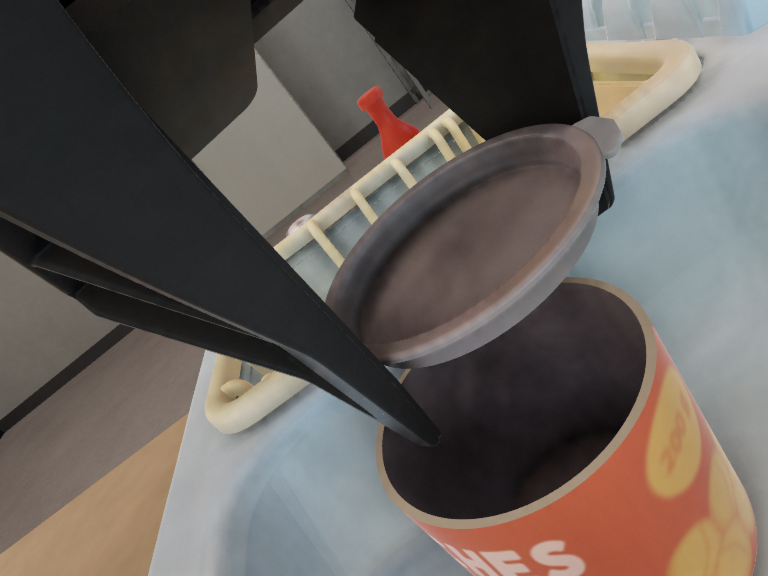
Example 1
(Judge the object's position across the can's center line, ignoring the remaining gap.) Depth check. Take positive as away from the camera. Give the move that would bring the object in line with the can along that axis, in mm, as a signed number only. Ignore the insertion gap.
-15.3
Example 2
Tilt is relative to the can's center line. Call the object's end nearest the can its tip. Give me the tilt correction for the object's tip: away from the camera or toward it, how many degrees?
Toward the camera, 3°
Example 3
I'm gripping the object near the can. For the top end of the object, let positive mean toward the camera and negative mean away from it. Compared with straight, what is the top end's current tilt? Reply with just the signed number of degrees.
3
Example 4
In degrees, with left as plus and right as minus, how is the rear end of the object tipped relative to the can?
+2°
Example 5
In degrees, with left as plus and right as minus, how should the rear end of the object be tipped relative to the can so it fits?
-2°
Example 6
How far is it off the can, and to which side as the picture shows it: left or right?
10.4 mm to the right
